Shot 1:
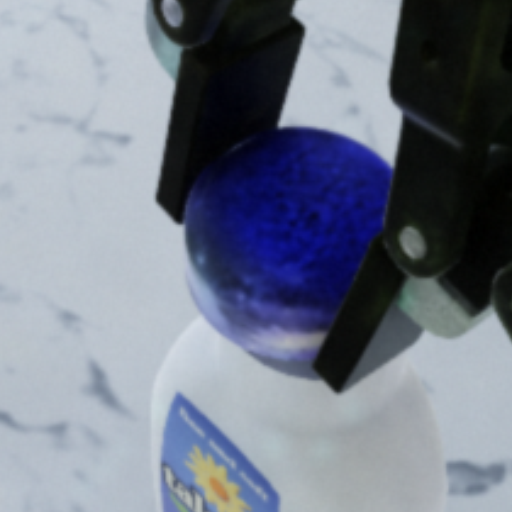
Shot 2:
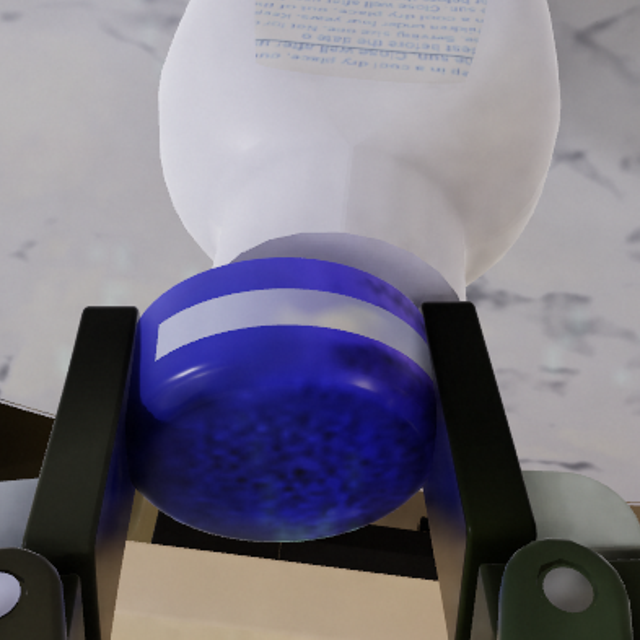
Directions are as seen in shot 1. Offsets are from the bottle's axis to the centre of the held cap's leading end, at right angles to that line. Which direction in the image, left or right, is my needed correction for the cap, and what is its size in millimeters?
Right, 5.4 mm
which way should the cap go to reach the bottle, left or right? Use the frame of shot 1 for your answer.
right
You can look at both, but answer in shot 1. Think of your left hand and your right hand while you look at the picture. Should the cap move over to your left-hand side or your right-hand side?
It should move over to the right-hand side.
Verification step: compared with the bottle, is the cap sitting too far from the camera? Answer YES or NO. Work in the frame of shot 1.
YES
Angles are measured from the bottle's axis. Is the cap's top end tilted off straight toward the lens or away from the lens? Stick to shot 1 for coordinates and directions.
Toward the lens, 8.7 degrees.
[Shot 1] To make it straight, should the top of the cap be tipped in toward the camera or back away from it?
It should be tipped 8.7 degrees back away from the camera.
